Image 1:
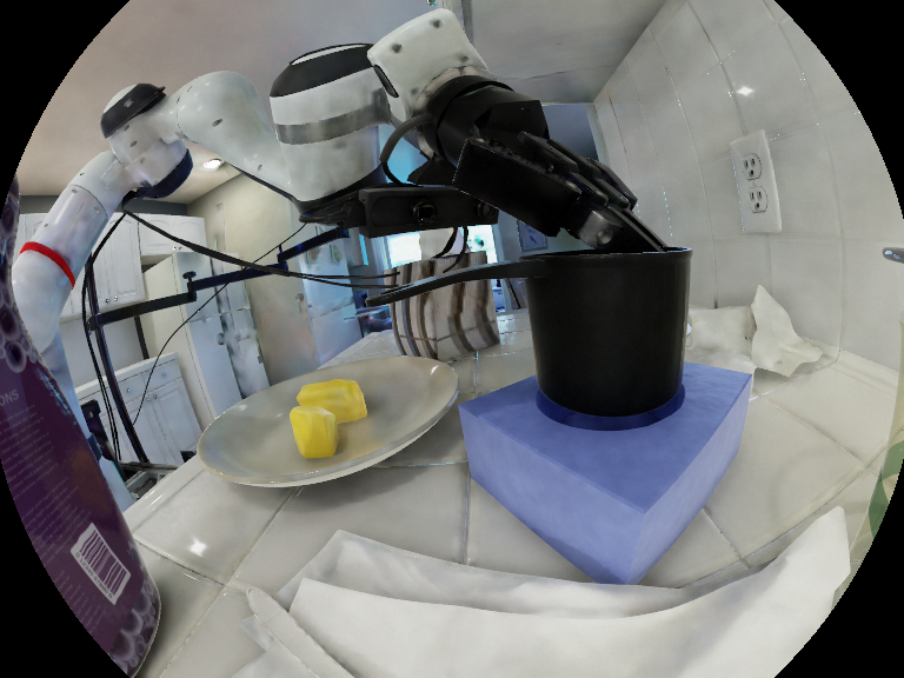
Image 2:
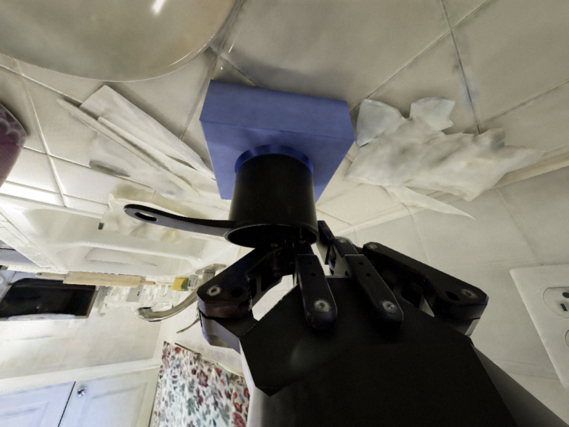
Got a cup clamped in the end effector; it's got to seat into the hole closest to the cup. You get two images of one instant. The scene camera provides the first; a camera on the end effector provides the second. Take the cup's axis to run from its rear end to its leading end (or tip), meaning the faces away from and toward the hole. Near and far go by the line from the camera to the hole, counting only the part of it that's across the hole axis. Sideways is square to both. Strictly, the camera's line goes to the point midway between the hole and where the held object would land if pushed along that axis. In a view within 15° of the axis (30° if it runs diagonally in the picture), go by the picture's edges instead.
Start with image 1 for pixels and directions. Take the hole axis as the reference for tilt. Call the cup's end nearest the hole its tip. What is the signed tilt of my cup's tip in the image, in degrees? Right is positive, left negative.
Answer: -3°
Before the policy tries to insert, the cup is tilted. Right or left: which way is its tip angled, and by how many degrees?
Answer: Left, 3 degrees
